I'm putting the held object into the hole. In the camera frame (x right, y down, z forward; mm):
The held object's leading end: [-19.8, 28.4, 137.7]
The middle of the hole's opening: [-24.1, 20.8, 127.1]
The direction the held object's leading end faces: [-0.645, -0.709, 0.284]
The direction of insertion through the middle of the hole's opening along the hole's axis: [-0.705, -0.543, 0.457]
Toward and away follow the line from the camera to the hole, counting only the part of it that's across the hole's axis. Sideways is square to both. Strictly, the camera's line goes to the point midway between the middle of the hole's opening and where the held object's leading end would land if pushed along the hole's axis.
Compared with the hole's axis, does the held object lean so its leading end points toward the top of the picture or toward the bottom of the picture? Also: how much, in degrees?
6.5° up
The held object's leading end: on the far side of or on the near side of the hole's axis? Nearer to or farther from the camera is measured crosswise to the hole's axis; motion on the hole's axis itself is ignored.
far side
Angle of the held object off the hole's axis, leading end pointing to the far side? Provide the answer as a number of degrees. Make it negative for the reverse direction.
-12.6
